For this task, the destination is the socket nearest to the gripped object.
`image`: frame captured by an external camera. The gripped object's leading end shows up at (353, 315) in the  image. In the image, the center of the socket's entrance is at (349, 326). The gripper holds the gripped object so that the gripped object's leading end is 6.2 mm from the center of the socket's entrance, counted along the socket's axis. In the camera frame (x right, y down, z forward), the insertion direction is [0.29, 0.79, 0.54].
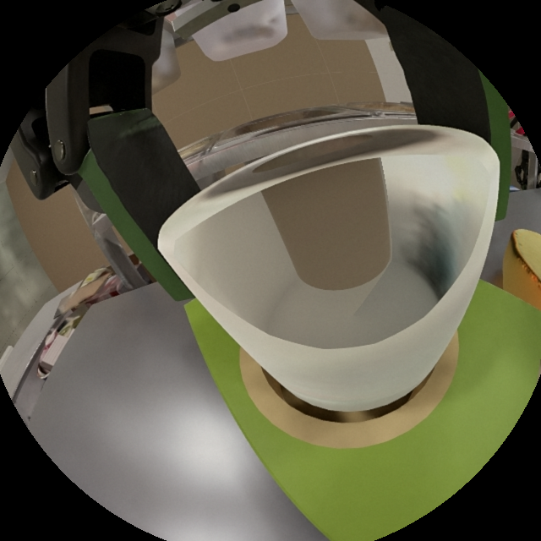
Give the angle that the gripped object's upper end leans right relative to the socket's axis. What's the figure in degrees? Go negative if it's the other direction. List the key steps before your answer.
Lower end at (353, 315)
30 mm back along its center line: (335, 228)
If it were straight, that would be at (347, 222)
The difference has a component of 12.2 px left
At about 4.66 px/mm, that's 12.2 / 4.66 = 2.6 mm
Its upper end leans asin(2.6 / 30) = 5° that way, so its lower end points right
=> -5

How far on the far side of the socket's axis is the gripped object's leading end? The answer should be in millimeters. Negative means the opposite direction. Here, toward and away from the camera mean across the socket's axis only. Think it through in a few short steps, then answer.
Lower end at (353, 315), socket at (349, 326)
Gap along the axis ≈ 6.2 mm
Pushed straight in, it lands at (353, 327)
Its miss has a component of 1.2 px towards the camera
Scale that way ≈ 2.44 px/mm
Offset = 1.2 / 2.44 = 0.5 mm
=> -0.5

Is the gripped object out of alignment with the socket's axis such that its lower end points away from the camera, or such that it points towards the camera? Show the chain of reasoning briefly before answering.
Lower end at (353, 315)
30 mm back along its center line: (335, 228)
If it were straight, that would be at (347, 222)
The difference has a component of 3.9 px towards the camera
At about 1.99 px/mm, that's 3.9 / 1.99 = 2.0 mm
Its upper end leans asin(2.0 / 30) = 4° that way, so its lower end points away from the camera
=> away
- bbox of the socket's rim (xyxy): [258, 268, 440, 423]
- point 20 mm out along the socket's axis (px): (347, 279)
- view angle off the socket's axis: 37 degrees
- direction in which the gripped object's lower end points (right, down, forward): [0.38, 0.74, 0.55]
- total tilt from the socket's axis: 6 degrees
